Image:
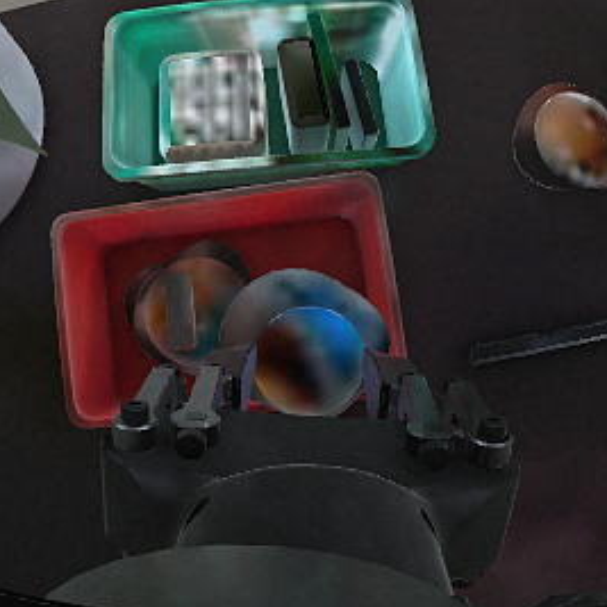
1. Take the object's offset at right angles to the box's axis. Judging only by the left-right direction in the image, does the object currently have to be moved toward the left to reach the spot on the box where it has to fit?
Yes
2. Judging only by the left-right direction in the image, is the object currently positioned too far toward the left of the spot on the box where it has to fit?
No
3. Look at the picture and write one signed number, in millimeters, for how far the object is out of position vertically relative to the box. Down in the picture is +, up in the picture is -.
+17.8 mm
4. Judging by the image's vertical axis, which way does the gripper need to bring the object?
Up
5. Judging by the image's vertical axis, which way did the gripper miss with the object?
Down
